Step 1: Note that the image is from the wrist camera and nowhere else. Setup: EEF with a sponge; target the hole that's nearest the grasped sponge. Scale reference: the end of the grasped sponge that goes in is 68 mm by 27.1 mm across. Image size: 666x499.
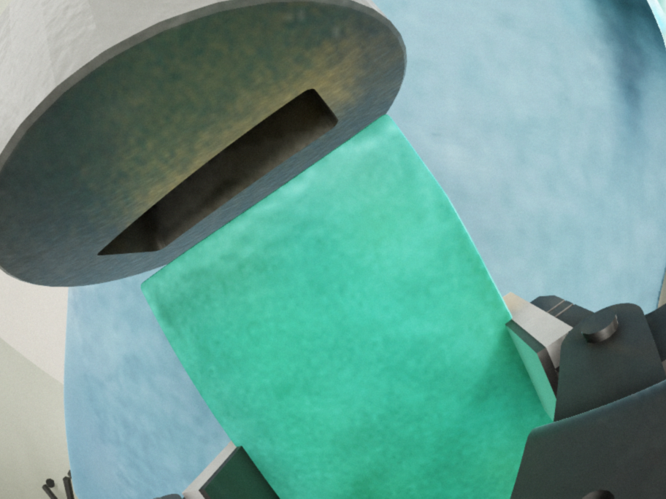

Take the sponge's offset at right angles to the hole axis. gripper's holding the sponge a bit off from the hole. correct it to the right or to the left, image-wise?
to the left
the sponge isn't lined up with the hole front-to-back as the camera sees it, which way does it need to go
back, away from the camera
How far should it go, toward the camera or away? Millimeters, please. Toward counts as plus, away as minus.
-5.2 mm
